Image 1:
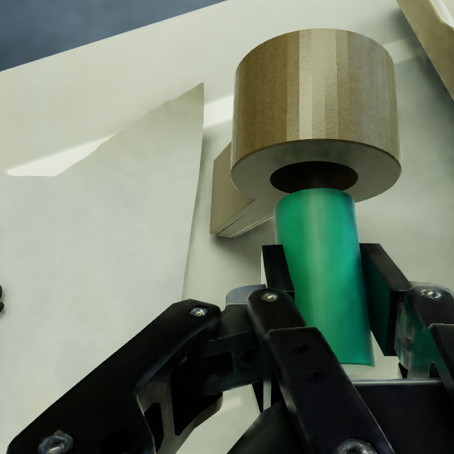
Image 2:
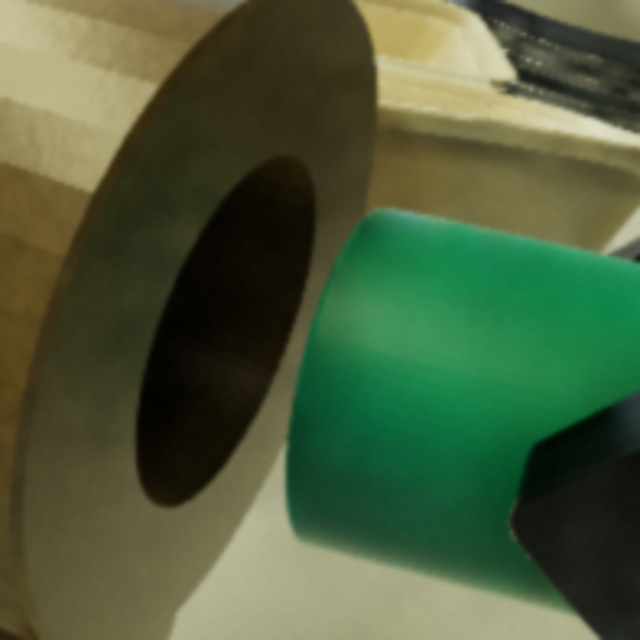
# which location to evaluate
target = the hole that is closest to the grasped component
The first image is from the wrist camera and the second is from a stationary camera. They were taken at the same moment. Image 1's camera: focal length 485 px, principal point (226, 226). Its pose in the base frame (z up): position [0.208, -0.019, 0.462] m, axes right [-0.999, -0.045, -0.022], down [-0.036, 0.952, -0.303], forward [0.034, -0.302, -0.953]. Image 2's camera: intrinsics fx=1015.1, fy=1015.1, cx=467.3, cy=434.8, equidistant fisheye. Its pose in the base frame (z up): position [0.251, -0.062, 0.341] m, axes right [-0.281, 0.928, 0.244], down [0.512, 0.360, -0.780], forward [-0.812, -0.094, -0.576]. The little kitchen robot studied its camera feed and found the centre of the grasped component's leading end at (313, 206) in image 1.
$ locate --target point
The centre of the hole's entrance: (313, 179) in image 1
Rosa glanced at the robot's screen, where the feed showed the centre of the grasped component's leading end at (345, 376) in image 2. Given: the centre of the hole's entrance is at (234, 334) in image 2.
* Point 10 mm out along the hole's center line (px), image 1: (313, 204)
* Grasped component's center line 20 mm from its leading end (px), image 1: (318, 257)
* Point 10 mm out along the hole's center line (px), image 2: (337, 374)
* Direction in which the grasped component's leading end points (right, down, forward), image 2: [-0.97, -0.24, 0.11]
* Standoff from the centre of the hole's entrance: 1.07 cm
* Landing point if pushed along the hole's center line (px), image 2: (234, 334)
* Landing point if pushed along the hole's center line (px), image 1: (313, 179)
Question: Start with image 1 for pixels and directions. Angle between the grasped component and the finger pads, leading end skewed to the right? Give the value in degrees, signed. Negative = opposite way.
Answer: 0
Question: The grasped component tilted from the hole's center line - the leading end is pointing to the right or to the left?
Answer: Left
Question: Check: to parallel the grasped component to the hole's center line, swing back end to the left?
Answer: Yes
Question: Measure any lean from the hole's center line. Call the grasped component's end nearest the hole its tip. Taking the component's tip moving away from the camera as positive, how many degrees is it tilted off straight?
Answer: 6°
